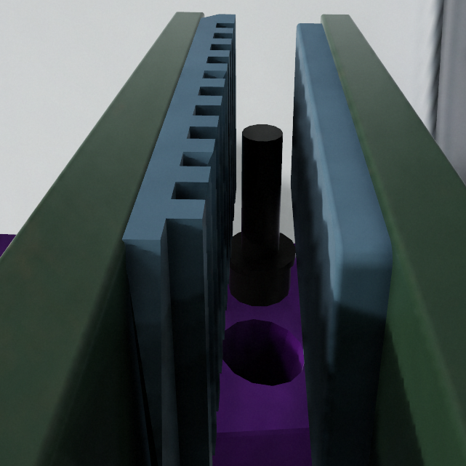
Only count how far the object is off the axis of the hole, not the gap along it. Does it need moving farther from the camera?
Yes.
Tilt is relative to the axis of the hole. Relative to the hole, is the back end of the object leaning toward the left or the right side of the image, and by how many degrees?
Toward the left side, 10 degrees
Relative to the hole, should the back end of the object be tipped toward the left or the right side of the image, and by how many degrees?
Toward the right side, 10 degrees
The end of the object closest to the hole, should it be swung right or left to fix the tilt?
It should be swung left.
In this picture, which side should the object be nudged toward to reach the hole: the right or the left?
It should be nudged toward the right.
